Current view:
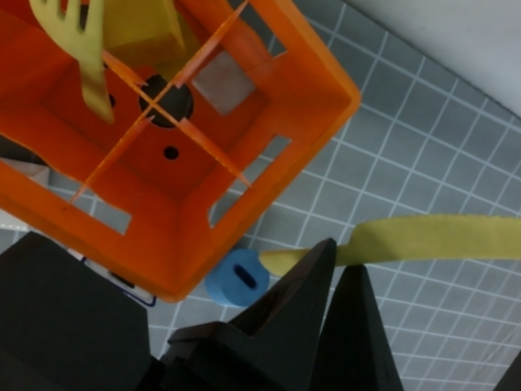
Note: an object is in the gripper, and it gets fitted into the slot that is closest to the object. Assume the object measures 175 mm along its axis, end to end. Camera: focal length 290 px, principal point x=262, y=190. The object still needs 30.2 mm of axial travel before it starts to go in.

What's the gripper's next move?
Tilt the object's rear end 4° to the far side, pivoting on its leading end. Shift the object 6.7 mm toward the bottom of the picture and 2.2 mm to the near side. Then push it straight in.

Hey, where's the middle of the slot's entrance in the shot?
x=245, y=276

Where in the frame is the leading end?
x=264, y=264

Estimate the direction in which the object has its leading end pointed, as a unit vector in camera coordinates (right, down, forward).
[-0.44, 0.28, 0.86]

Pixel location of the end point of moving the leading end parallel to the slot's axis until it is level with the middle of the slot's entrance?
x=246, y=268

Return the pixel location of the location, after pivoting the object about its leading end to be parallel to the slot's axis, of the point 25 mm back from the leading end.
x=283, y=261
